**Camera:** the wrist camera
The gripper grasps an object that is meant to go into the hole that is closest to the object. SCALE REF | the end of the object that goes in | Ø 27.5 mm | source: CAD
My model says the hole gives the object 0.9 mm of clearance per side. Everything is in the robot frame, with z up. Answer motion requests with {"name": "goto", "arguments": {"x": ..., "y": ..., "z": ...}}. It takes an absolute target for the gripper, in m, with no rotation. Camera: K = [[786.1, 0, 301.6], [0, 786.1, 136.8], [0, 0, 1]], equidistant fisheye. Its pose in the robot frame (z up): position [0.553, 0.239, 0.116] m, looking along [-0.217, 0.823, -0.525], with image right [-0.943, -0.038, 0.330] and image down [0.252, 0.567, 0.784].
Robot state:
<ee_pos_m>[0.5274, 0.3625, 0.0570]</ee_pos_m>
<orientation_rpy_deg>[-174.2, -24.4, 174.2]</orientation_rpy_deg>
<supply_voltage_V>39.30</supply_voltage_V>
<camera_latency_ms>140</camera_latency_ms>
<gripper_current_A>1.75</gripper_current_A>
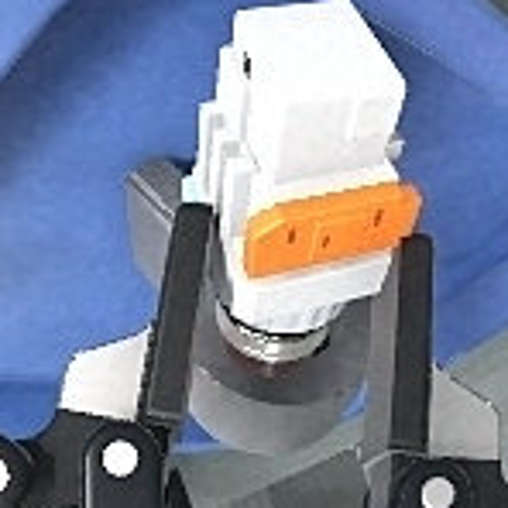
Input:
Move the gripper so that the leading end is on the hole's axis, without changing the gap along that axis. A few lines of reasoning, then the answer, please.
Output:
Now at [0.5274, 0.3625, 0.0570]
Move by [-0.0067, 0.0006, -0.0078]
x: 0.5274 - 0.0067 = 0.5207
y: 0.3625 + 0.0006 = 0.3631
z: 0.0570 - 0.0078 = 0.0492
Final answer: {"name": "goto", "arguments": {"x": 0.5207, "y": 0.3631, "z": 0.0492}}
